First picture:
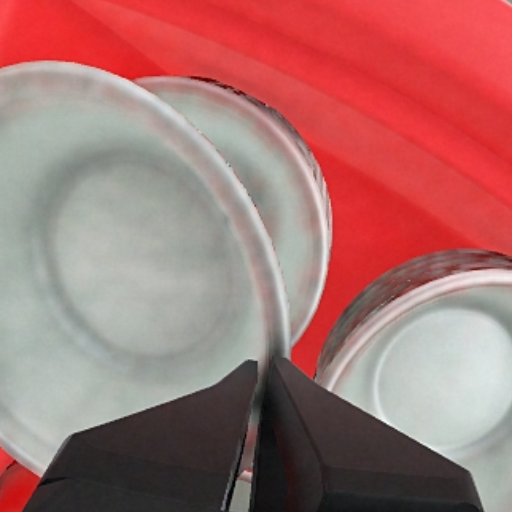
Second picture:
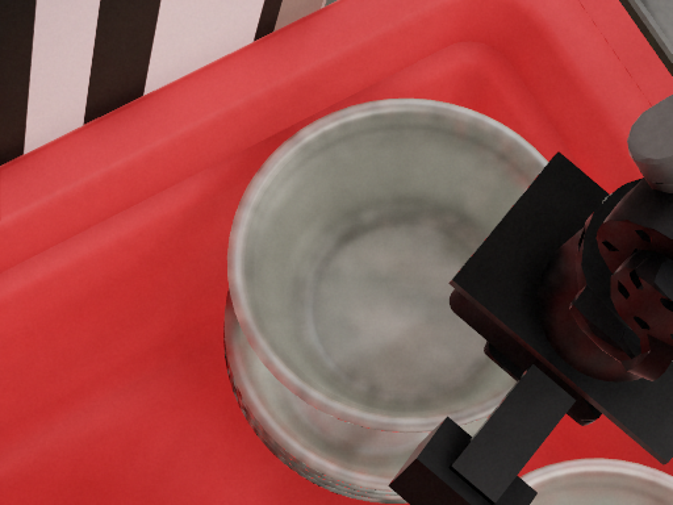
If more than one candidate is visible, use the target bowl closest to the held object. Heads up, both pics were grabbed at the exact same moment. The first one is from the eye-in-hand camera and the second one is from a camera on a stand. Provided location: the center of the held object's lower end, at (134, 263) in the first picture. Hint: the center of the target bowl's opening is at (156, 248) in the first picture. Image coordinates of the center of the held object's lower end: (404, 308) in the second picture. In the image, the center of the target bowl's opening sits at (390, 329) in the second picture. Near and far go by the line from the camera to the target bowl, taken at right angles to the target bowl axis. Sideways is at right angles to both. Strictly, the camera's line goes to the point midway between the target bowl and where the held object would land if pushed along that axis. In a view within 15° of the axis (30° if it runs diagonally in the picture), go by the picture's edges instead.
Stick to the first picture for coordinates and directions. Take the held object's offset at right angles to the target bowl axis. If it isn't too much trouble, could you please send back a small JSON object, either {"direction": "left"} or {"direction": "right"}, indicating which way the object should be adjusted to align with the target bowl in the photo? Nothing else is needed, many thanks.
{"direction": "left"}
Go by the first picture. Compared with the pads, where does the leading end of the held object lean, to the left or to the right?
Right
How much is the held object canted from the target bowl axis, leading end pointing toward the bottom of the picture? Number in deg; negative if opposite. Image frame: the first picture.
-4
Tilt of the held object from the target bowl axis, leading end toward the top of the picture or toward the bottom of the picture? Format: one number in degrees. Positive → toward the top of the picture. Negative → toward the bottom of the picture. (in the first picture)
+4
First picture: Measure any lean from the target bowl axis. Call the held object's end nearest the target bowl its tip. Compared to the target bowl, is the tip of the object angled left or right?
Right.
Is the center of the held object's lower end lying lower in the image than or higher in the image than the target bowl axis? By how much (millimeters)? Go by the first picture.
0 mm
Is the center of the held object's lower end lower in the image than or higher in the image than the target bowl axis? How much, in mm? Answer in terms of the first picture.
0 mm
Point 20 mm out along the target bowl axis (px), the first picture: (139, 259)
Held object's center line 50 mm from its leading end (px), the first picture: (53, 312)
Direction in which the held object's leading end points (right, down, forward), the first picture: [0.47, -0.35, 0.81]
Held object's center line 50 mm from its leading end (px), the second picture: (407, 264)
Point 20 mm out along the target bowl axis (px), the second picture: (398, 313)
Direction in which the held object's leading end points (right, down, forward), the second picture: [0.00, 0.39, 0.92]
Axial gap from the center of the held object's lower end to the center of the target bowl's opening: 28 mm
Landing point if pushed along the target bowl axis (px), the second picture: (393, 330)
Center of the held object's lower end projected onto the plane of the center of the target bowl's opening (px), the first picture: (158, 247)
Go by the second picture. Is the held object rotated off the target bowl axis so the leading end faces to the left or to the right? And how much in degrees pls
Right, 8 degrees
